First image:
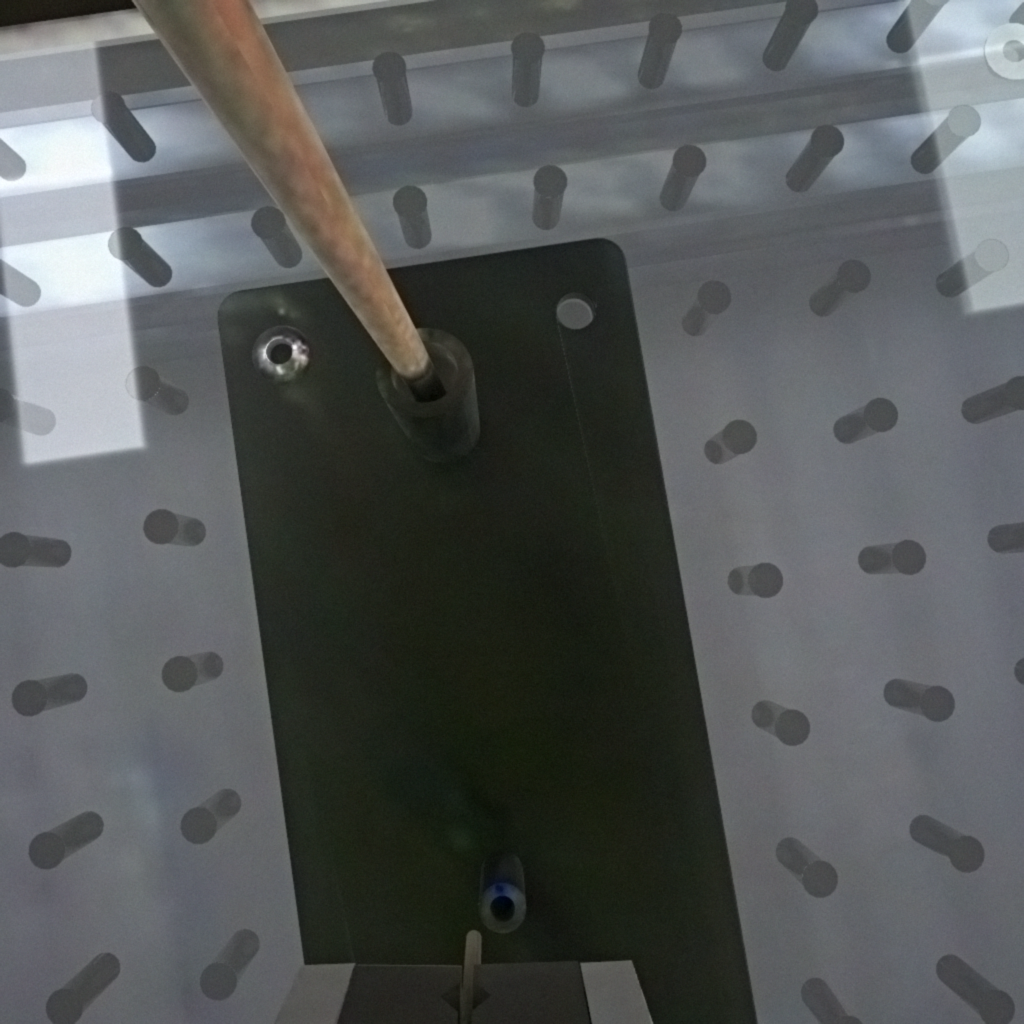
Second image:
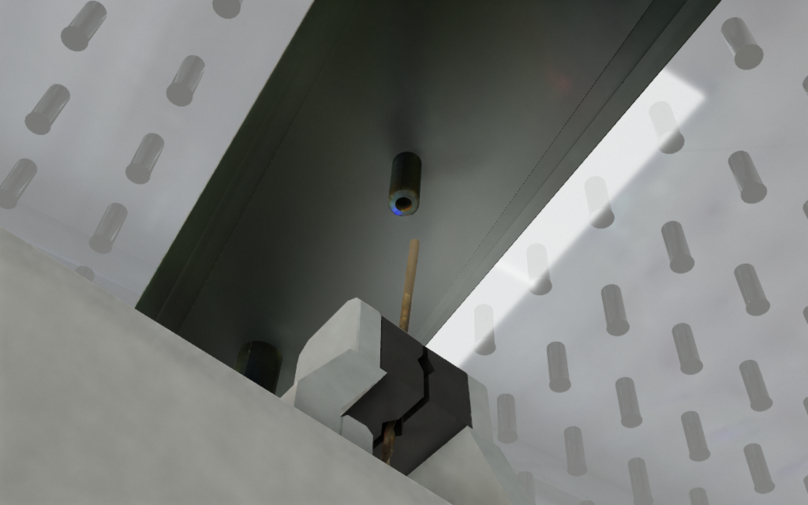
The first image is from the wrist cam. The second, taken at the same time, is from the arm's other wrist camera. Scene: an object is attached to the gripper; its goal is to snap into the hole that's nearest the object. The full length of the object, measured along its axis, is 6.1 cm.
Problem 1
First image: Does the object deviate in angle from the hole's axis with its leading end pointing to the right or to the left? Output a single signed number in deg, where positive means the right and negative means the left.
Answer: -1
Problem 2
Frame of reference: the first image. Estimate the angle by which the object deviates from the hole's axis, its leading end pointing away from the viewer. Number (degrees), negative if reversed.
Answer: 3
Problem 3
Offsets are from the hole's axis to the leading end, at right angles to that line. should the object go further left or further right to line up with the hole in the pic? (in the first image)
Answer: further right
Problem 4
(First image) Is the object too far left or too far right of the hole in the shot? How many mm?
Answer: Left, 3.8 mm
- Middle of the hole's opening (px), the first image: [502, 909]
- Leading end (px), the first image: [473, 937]
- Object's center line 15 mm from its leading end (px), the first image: [471, 981]
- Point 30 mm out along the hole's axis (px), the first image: [503, 1007]
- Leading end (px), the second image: [415, 241]
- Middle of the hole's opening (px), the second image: [403, 204]
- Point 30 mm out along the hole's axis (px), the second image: [396, 291]
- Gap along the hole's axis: 1.03 cm
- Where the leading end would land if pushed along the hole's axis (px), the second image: [416, 214]
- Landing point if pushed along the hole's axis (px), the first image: [475, 909]
